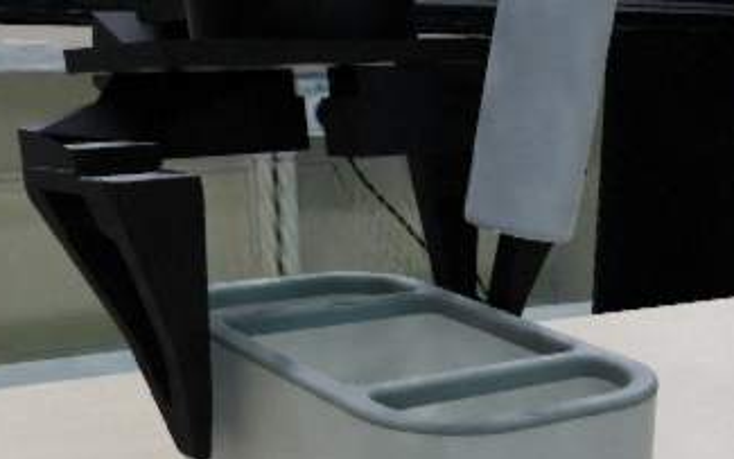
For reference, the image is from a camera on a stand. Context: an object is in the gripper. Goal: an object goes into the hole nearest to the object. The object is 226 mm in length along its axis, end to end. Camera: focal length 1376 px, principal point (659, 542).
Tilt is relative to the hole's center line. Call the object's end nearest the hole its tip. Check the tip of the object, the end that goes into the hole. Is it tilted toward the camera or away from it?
Toward the camera
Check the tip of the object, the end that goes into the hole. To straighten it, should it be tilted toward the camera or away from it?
Away from it
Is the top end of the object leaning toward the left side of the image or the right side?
Right side
